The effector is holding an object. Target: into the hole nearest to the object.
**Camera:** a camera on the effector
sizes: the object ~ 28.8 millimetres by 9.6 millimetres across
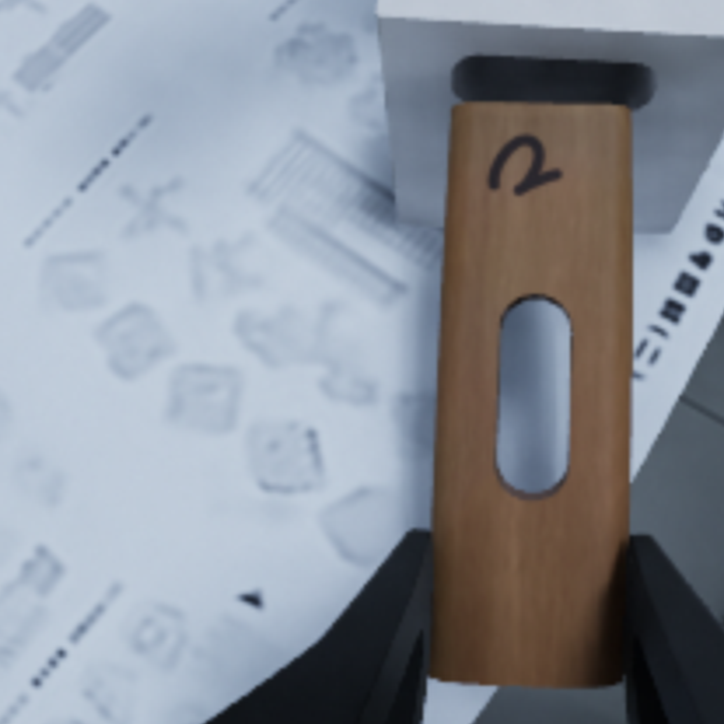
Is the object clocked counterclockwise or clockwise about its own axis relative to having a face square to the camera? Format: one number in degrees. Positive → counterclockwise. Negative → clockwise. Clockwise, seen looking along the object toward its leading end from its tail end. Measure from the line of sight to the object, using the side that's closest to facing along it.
0.6
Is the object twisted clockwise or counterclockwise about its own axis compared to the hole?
Counterclockwise
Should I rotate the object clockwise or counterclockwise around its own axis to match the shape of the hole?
Clockwise
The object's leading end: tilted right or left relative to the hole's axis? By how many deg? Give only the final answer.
Right, 1.1°
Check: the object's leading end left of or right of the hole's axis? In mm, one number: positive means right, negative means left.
-2
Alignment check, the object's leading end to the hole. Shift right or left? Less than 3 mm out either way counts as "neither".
neither
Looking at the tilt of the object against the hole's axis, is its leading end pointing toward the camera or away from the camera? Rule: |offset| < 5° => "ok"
Toward
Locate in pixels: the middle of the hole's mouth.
[554, 85]
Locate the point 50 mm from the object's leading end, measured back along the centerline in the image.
[533, 433]
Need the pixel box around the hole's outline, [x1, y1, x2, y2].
[450, 55, 658, 112]
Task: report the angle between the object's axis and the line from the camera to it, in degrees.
72.4°
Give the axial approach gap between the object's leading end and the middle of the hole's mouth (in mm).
5 mm
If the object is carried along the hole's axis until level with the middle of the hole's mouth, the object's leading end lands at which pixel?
[541, 84]
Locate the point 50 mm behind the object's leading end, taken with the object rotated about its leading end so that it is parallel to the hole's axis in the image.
[538, 427]
